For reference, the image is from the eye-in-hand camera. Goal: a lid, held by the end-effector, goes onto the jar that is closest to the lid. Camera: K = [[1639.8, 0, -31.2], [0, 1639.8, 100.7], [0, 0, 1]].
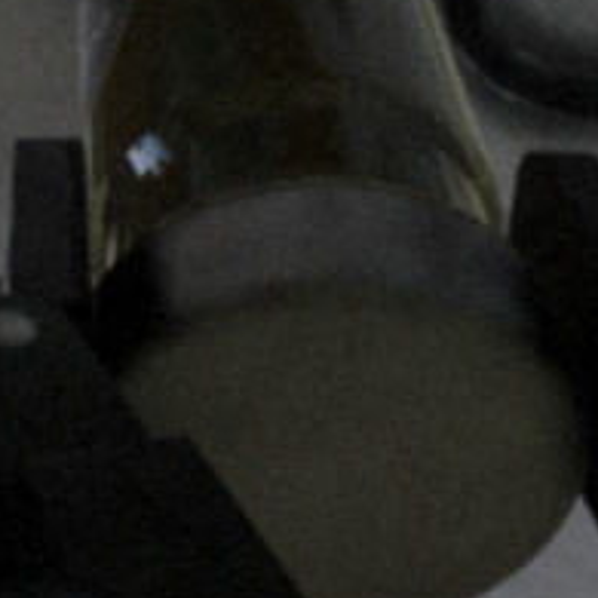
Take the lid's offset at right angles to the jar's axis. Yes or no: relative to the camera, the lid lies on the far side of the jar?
No

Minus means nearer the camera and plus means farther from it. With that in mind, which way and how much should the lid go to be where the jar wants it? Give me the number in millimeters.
+4.6 mm
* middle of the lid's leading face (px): [309, 368]
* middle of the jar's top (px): [306, 324]
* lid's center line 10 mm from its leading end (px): [322, 445]
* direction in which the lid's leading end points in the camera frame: [0.06, -0.56, 0.83]
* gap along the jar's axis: 11.1 mm
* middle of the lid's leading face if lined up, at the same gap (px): [320, 401]
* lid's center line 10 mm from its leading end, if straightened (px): [323, 446]
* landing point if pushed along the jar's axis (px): [296, 291]
